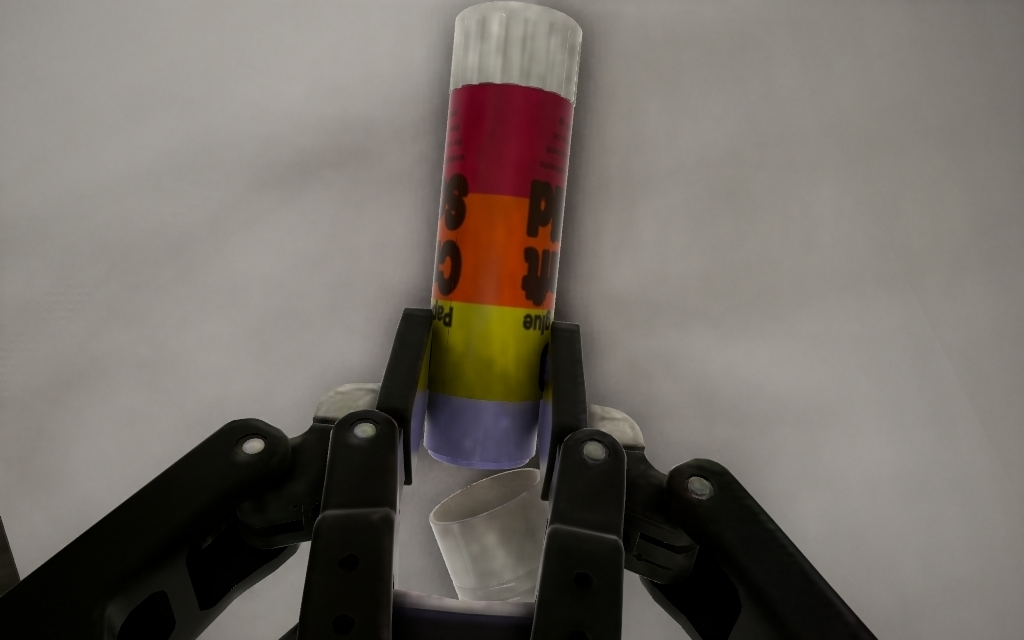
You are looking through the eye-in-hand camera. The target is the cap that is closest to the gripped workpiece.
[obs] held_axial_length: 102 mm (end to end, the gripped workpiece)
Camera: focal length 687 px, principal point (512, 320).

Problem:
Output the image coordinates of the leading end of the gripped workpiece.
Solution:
(478, 456)
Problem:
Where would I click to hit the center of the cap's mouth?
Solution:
(485, 494)
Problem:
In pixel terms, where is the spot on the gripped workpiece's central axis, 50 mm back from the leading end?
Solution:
(498, 248)
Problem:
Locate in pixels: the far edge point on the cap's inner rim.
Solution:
(480, 481)
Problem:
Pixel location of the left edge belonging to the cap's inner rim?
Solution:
(432, 517)
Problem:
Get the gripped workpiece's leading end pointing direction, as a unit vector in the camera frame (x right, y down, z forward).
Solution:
[-0.09, 0.99, 0.04]
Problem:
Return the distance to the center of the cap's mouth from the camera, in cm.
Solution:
16.9 cm
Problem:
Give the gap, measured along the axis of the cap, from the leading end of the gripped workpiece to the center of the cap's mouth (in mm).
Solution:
8.9 mm
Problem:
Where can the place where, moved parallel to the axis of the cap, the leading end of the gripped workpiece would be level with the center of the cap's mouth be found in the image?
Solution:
(491, 490)
